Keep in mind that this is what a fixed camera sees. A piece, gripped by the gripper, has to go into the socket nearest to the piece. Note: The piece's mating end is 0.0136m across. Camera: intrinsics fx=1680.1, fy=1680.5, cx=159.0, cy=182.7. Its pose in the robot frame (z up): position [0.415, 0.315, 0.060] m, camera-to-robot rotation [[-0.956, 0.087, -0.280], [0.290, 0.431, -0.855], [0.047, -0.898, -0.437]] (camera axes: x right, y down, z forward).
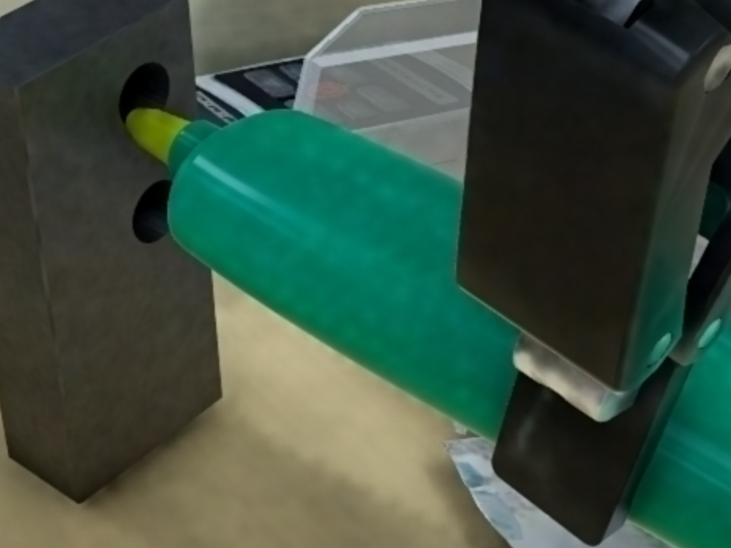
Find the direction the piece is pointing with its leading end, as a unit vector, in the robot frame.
[0.45, -0.89, 0.05]
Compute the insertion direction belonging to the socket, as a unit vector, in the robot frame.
[0.47, -0.88, 0.00]
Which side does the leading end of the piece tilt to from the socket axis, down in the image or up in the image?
up
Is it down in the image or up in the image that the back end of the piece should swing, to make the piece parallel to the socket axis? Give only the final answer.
up
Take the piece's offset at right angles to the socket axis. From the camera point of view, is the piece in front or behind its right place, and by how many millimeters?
In front, 2.5 mm
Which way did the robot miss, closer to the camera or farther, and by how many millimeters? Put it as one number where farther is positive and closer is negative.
-2.5 mm
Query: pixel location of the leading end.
(133, 119)
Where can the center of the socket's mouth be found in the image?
(144, 96)
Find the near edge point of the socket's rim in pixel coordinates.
(123, 86)
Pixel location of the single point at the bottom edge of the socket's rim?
(130, 128)
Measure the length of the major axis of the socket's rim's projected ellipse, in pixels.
71 px
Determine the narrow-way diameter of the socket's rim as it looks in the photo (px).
46 px
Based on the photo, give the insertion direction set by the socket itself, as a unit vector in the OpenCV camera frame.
[-0.71, -0.34, 0.62]
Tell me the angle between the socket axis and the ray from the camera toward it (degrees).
50°
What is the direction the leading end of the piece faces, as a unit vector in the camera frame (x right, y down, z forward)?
[-0.69, -0.39, 0.62]
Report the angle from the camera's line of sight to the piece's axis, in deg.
50°
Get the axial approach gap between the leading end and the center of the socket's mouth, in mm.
2.0 mm
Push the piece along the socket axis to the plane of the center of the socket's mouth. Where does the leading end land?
(127, 116)
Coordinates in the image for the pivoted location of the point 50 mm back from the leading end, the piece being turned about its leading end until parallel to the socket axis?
(316, 201)
